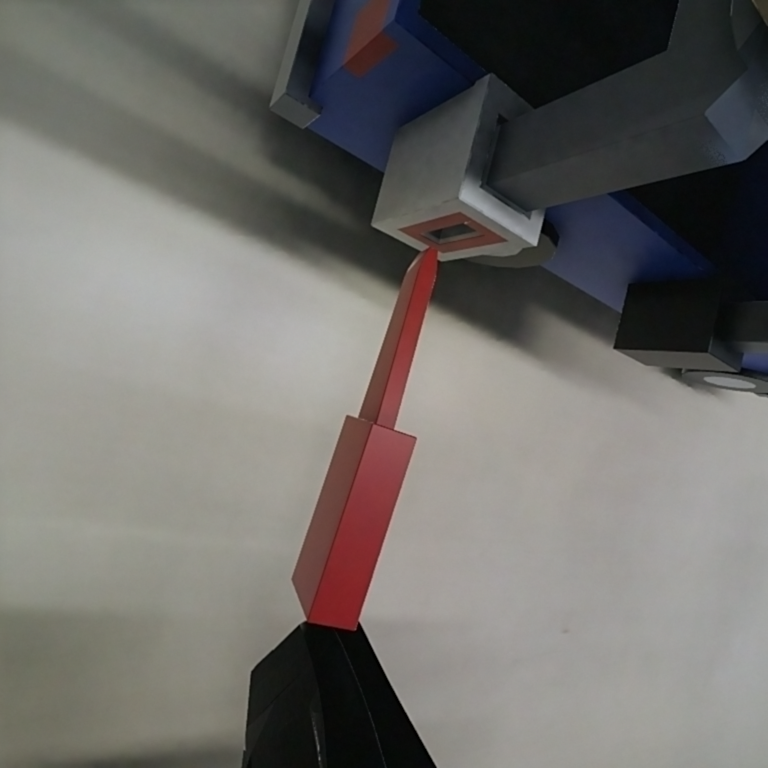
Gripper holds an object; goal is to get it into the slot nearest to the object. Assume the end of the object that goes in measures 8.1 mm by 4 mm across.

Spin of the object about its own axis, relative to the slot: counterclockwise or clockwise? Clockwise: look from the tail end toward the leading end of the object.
Counterclockwise

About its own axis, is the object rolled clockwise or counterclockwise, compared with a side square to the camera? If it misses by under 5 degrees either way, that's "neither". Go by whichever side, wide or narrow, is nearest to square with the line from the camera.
Clockwise

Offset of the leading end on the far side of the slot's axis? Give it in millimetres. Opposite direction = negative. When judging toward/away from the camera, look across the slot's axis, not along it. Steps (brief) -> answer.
Leading end at (428, 251), slot at (450, 234)
Gap along the axis ≈ 5.8 mm
Pushed straight in, it lands at (435, 225)
Its miss has a component of 5.1 px towards the camera
Scale that way ≈ 1.78 px/mm
Offset = 5.1 / 1.78 = 2.9 mm
=> -2.9

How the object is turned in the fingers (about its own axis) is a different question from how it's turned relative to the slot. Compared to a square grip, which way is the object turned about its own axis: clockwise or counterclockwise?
Counterclockwise

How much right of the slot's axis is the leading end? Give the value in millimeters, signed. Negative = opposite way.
-3.6

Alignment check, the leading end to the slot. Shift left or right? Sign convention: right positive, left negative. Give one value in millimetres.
3.6

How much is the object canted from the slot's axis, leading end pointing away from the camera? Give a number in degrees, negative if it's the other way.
2

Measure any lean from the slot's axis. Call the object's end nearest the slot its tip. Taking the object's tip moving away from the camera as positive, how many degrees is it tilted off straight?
2°
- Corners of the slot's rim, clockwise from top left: (422, 233), (464, 224), (481, 235), (439, 242)
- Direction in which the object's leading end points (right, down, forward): [0.31, -0.95, 0.08]
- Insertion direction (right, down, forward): [0.27, -0.96, 0.05]
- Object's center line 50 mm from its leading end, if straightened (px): (363, 487)
